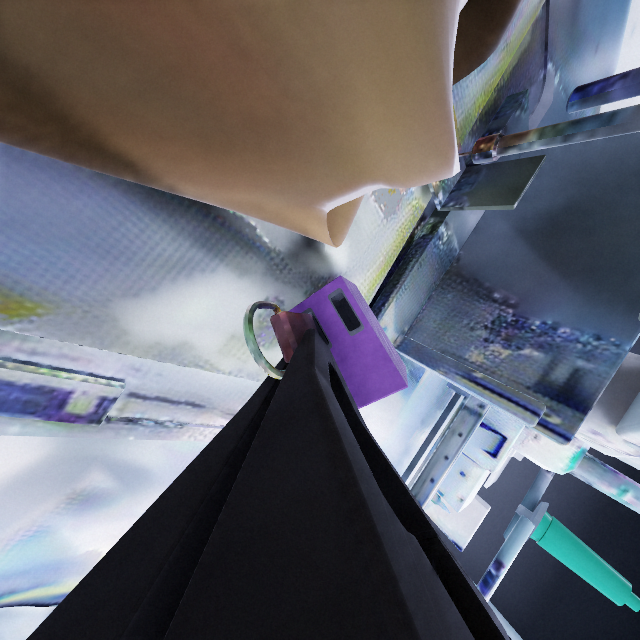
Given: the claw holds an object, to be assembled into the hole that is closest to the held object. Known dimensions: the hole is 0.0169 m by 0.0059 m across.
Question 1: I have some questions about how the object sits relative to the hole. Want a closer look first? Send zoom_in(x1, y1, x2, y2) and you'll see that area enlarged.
zoom_in(210, 250, 380, 420)
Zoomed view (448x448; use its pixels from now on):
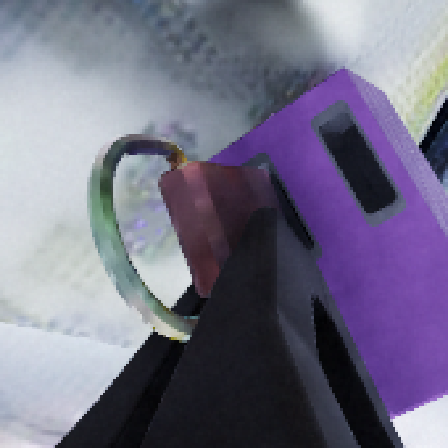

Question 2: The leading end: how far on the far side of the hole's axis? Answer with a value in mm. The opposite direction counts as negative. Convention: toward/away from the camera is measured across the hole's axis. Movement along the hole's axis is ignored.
0.2

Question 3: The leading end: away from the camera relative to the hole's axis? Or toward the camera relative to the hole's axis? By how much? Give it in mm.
0.2 mm away

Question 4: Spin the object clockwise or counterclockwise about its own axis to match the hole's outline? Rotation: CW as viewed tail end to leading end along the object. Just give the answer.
counterclockwise

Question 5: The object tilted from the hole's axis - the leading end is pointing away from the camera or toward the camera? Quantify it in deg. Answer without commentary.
3.5° away

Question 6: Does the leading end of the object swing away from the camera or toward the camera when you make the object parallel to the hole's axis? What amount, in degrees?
3.5° toward

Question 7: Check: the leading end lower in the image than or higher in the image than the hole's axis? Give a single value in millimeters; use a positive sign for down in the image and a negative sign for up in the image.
0.4
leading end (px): (271, 216)
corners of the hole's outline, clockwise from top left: (240, 178), (267, 160), (316, 247), (288, 263)
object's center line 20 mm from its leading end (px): (222, 224)
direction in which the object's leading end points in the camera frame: [0.29, 0.00, 0.96]
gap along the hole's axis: 2.7 mm
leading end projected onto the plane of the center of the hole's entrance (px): (277, 214)
